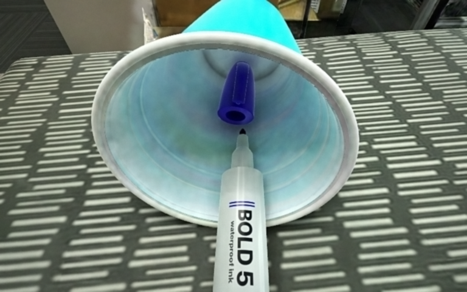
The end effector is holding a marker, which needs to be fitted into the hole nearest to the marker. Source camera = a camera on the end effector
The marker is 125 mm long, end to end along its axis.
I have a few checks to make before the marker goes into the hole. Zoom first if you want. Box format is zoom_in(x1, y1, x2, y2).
zoom_in(190, 80, 290, 180)
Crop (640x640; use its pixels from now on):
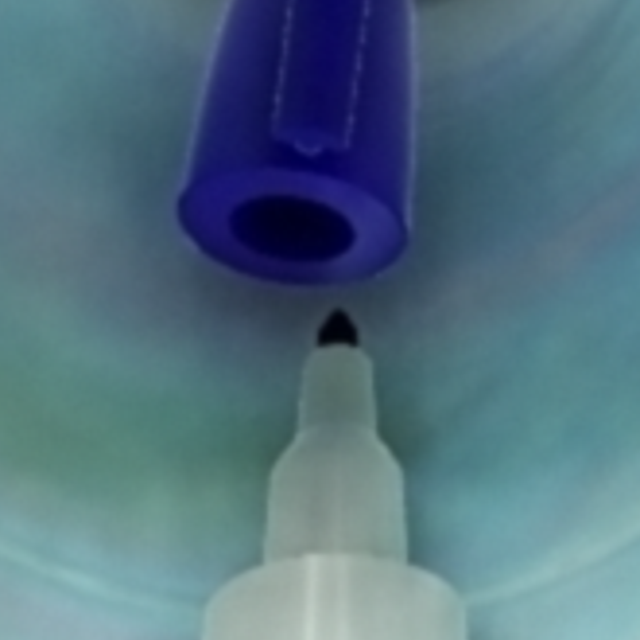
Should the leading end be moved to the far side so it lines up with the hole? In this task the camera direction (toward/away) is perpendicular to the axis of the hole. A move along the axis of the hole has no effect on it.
No
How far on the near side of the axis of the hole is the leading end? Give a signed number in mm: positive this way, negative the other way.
-2.8
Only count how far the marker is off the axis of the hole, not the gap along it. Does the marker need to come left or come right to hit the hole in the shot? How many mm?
Left, 5.3 mm
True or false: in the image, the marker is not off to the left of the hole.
True
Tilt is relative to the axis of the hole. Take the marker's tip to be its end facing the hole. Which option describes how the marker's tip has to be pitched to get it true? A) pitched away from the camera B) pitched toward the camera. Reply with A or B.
B
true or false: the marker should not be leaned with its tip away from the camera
true
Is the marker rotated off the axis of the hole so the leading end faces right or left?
Left
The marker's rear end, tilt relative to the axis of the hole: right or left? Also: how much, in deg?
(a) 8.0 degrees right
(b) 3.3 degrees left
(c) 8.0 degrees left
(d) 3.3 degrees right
d
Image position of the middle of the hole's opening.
(292, 228)
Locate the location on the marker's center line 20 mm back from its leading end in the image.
(337, 455)
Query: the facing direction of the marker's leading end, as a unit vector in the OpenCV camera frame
[0.03, -0.67, 0.74]
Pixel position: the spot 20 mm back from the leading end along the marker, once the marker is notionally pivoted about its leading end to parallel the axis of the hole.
(320, 481)
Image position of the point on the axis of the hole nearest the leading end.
(285, 284)
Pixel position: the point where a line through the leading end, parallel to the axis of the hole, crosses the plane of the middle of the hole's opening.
(344, 254)
